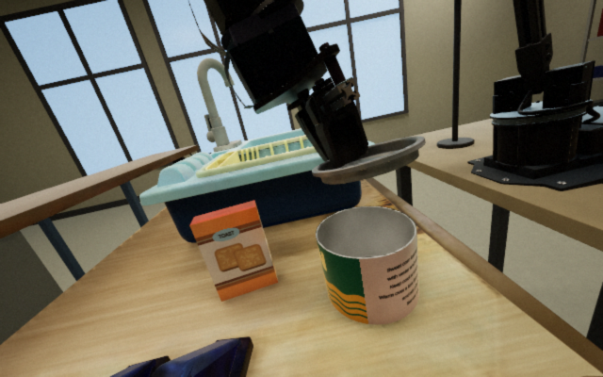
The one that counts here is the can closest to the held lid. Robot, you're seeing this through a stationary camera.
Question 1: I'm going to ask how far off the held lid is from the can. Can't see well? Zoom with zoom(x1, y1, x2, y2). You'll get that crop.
zoom(240, 100, 480, 340)
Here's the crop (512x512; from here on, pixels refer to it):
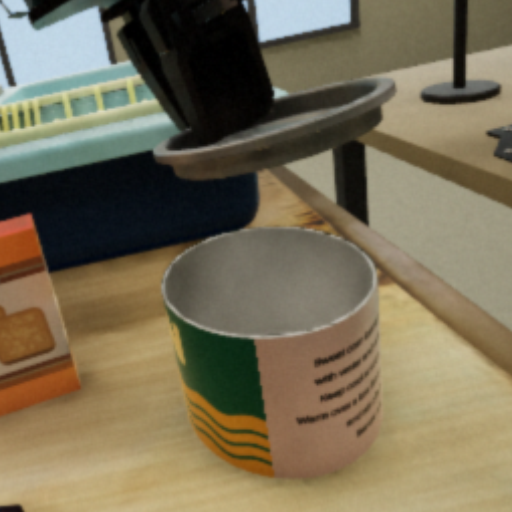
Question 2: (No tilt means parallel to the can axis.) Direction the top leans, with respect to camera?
Away from the camera.
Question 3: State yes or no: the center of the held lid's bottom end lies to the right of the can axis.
Yes
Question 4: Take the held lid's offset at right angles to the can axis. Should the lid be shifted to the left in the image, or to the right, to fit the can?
It should be shifted to the left.
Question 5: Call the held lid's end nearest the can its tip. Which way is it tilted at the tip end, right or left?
right
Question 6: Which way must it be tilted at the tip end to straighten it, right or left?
left
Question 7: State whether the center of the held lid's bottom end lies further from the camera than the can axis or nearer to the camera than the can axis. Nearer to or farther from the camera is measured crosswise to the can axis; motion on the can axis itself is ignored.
Further
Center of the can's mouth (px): (262,272)
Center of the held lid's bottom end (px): (272,143)
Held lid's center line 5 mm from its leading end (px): (267,127)
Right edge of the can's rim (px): (370,264)
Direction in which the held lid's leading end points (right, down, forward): [0.32, 0.93, 0.19]
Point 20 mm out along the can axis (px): (255,214)
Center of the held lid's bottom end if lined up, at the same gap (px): (246,151)
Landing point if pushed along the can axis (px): (285,263)
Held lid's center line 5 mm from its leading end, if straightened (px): (270,127)
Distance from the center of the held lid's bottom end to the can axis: 8 mm
